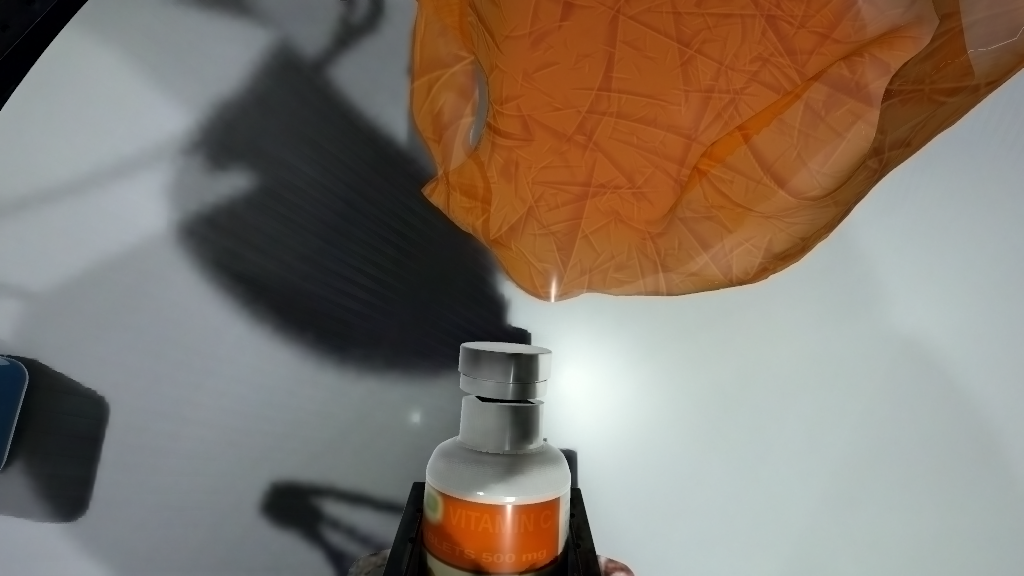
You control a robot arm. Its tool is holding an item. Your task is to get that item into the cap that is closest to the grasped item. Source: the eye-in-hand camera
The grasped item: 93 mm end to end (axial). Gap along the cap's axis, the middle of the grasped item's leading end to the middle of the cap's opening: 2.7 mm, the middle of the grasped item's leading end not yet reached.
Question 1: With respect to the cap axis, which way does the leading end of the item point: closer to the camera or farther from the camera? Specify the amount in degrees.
Farther, 8.1°
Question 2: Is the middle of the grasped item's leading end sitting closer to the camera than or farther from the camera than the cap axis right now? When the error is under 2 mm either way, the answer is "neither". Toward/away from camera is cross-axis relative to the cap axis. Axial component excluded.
Closer
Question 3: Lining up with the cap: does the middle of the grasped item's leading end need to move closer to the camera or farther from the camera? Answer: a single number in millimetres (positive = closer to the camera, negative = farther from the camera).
-8.2
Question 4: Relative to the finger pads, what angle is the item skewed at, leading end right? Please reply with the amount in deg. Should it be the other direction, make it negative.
+0.6
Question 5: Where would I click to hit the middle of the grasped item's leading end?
(503, 399)
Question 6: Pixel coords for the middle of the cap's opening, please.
(503, 388)
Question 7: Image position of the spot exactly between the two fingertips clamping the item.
(495, 496)
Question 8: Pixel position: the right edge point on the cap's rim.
(545, 391)
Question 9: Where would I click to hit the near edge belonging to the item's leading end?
(503, 404)
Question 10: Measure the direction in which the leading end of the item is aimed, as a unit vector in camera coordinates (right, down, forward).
[0.06, -0.98, 0.20]
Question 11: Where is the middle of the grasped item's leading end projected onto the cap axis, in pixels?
(503, 394)
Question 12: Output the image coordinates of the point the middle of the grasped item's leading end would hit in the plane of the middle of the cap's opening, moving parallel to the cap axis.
(504, 392)
